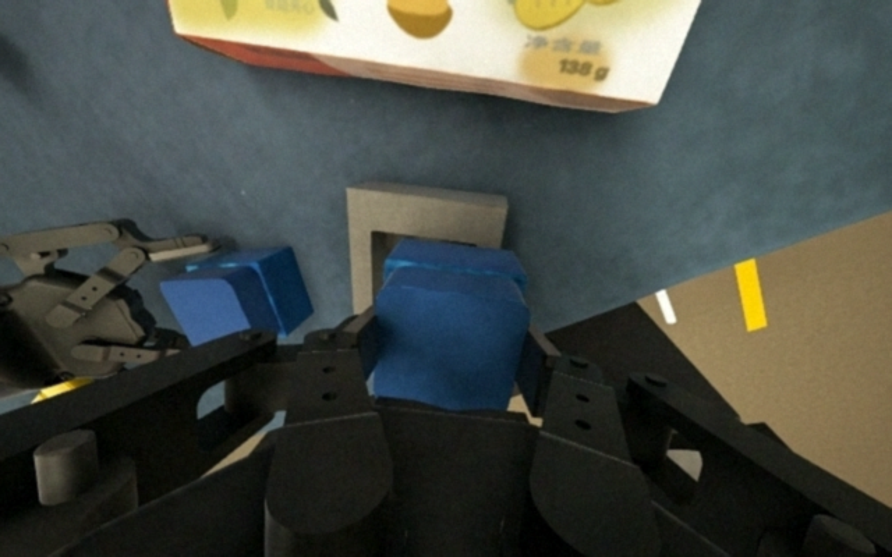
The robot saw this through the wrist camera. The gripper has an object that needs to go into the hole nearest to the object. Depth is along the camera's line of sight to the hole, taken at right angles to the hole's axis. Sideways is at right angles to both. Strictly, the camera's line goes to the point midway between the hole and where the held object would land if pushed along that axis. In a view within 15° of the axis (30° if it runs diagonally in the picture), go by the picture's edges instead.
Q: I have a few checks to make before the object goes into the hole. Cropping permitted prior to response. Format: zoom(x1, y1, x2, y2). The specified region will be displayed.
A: zoom(270, 100, 630, 460)
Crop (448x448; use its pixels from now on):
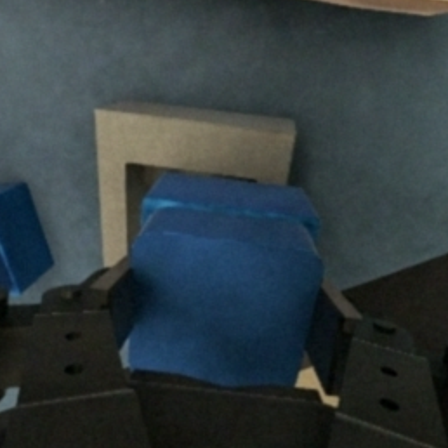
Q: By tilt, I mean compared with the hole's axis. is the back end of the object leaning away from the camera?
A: no
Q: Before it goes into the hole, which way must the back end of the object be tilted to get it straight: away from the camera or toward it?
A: The back end must be tilted 5° away from the camera.
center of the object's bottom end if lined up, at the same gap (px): [181, 239]
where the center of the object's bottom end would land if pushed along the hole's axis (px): [227, 235]
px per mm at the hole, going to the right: 2.0
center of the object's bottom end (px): [224, 244]
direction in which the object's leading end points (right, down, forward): [0.04, -0.37, 0.93]
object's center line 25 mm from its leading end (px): [223, 269]
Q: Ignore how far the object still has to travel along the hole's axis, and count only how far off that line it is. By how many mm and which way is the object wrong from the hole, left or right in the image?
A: 19.9 mm right
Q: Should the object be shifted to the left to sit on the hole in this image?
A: Yes
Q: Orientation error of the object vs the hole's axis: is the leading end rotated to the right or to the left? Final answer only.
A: left
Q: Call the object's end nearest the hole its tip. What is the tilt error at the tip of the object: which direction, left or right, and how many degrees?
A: Left, 6°
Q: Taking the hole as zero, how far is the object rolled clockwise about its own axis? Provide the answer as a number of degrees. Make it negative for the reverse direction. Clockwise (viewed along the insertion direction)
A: 1
